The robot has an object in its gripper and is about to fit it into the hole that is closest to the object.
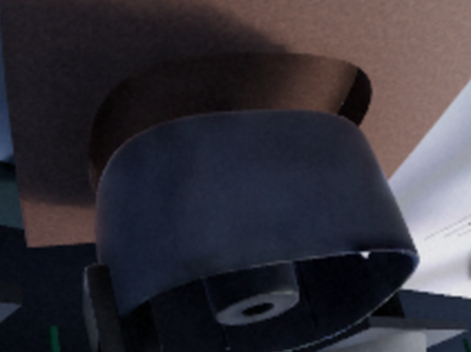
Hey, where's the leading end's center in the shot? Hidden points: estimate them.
(224, 186)

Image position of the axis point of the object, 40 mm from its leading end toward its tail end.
(257, 309)

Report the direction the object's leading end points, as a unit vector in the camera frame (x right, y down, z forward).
[-0.22, -0.85, 0.47]

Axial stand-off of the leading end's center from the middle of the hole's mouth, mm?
13.4 mm

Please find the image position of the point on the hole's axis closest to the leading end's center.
(237, 183)

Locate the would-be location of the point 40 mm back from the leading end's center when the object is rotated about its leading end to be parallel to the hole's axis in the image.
(254, 311)

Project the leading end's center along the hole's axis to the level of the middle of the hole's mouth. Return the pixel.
(216, 149)

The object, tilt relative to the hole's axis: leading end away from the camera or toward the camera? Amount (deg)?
away, 1.3°
